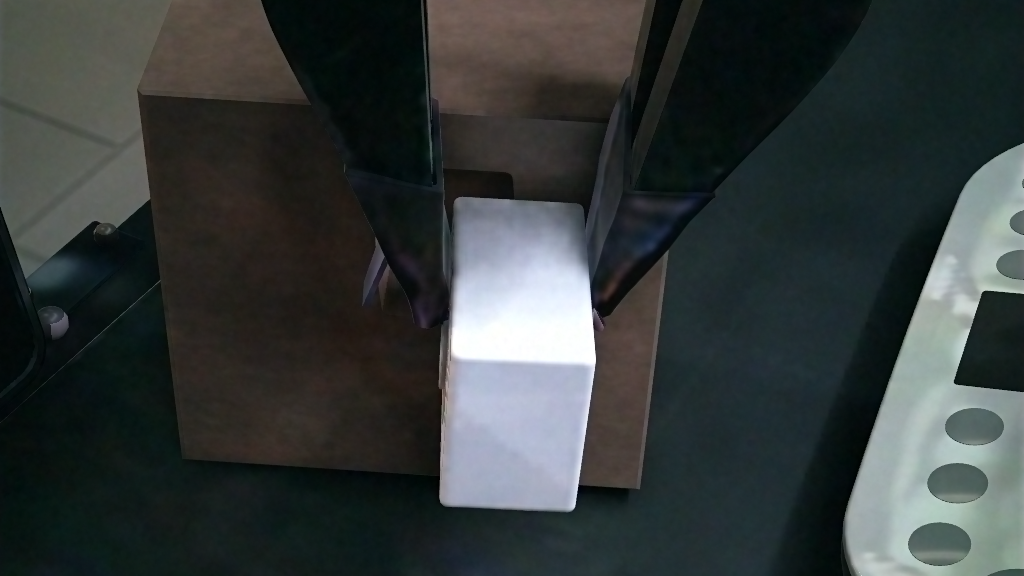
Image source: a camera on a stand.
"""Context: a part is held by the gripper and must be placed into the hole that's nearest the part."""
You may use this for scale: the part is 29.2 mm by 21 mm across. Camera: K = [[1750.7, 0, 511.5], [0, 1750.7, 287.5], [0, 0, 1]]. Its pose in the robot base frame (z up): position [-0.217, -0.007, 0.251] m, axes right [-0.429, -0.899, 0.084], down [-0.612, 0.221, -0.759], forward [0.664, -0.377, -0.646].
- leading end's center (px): (511, 274)
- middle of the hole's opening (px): (445, 246)
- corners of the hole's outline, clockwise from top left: (374, 164), (518, 173), (511, 322), (376, 314)
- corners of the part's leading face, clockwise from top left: (454, 193), (584, 200), (565, 350), (443, 344)
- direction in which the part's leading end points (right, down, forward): [-0.01, -0.61, 0.79]
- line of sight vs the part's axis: 37°
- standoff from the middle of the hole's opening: 5.2 mm
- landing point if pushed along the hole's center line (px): (513, 253)
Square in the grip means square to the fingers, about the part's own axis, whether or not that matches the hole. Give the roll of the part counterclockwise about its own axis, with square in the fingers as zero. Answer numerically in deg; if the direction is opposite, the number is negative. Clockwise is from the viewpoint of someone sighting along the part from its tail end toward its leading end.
1
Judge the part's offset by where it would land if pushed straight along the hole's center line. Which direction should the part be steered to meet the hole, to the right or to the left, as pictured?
It should be steered to the left.
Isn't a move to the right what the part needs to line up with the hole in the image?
No
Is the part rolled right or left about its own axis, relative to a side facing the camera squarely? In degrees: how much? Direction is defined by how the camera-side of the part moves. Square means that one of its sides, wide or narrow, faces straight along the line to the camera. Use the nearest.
right, 6°
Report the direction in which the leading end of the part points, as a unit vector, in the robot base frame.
[0.91, -0.42, -0.04]
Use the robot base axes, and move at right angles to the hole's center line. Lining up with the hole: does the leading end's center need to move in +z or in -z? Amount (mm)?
+z, 0.1 mm
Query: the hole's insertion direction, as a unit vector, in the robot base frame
[0.88, -0.48, 0.00]
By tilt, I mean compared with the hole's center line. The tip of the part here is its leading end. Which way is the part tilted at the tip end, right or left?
Left
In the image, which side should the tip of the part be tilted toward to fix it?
Right
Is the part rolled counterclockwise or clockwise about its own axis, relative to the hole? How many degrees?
clockwise, 2°
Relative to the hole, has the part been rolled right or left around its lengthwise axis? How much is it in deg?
right, 2°
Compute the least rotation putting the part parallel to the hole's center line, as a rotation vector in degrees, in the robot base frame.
[-1, -2, -4]
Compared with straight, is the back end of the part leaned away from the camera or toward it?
Toward the camera
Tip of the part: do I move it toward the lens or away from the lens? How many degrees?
Toward the lens, 3°
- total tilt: 5°
